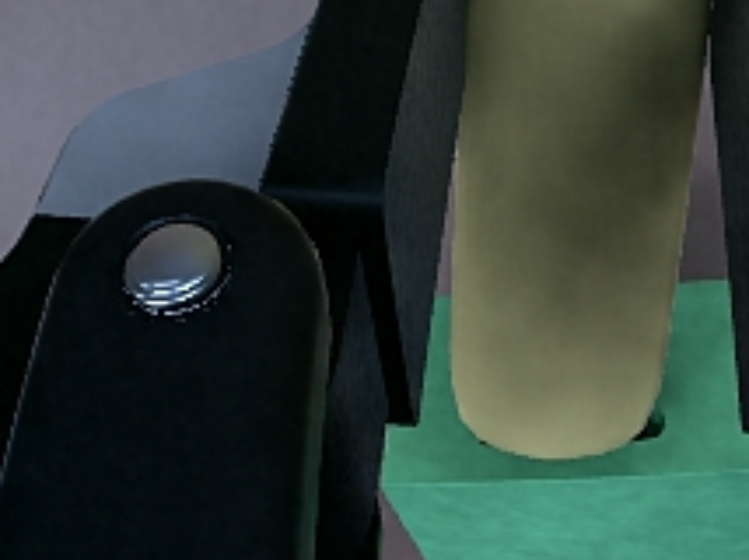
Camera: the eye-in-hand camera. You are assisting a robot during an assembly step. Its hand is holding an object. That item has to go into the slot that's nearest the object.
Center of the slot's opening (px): (569, 429)
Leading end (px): (550, 450)
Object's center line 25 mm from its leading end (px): (559, 345)
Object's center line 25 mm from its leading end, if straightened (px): (516, 342)
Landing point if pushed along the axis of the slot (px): (553, 459)
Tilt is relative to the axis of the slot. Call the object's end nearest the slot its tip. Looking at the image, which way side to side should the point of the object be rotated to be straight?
Right
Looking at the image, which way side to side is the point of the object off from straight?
Left
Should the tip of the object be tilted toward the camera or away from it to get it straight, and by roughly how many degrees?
Toward the camera, 4°
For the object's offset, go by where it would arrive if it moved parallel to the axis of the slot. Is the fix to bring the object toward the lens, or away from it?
Away from the lens, 4 mm.
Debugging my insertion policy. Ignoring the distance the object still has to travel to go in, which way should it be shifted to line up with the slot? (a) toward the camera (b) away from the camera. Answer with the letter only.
b
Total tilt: 11°
